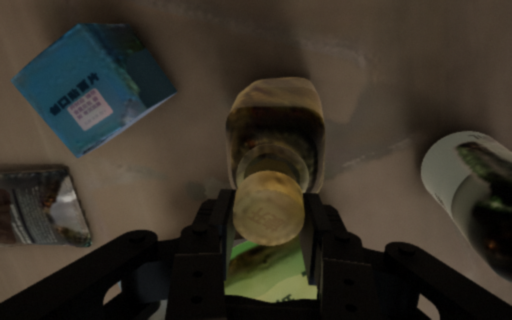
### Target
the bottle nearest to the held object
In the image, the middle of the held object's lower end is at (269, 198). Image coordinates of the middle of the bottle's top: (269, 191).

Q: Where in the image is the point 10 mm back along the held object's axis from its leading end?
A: (269, 212)
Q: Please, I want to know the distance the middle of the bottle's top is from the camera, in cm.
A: 16.1 cm
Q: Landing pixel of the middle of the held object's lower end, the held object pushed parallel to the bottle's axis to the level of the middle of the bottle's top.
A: (269, 192)
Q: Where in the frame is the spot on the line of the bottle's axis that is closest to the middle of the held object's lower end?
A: (268, 198)
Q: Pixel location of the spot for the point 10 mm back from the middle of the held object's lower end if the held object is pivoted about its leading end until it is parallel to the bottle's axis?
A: (267, 209)
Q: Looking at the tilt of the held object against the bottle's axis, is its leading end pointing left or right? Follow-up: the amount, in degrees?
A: 6 degrees left
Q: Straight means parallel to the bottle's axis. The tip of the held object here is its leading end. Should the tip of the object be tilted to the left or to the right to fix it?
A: The tip should be tilted to the right.
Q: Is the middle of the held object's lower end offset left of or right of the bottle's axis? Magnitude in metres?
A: 0.0003 m right
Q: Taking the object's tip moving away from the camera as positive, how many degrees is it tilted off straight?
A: -6°
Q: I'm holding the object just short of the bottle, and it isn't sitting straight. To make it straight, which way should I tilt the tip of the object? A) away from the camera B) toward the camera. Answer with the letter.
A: A
